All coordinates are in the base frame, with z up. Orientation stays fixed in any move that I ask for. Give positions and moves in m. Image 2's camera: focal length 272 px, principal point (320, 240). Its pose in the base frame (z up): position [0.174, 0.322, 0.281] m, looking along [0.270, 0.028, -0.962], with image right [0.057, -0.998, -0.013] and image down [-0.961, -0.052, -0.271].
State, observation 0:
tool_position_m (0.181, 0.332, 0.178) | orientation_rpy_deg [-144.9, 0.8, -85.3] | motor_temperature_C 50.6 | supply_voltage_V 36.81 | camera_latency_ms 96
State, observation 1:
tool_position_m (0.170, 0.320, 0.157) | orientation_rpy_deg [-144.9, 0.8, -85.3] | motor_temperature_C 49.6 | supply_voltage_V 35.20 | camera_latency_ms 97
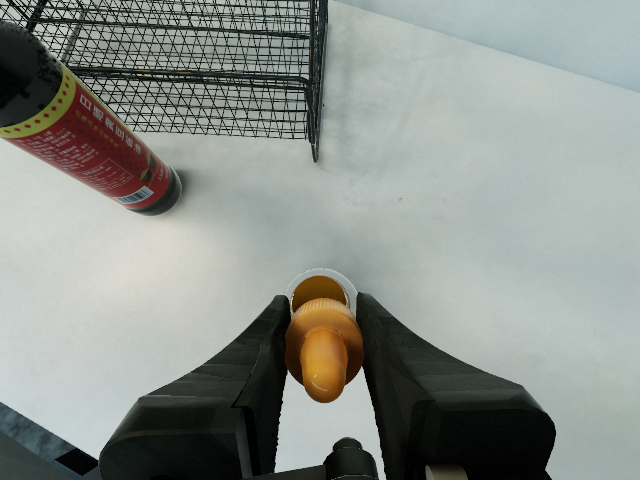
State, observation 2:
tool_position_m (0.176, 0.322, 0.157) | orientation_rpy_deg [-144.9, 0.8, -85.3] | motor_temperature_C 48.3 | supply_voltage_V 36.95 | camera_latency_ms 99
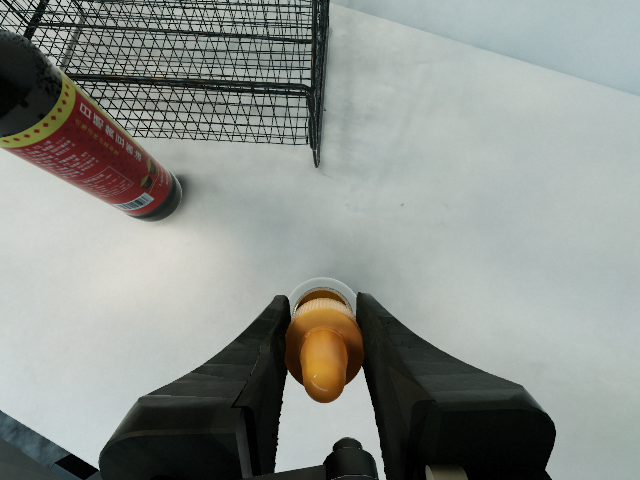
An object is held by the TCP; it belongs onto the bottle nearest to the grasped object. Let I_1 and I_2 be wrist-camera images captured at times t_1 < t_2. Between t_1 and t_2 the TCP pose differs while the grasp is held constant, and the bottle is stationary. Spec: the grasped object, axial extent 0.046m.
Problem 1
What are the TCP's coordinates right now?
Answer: (0.176, 0.322, 0.157)

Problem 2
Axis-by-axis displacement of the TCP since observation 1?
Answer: (0.006, 0.002, 0.000)
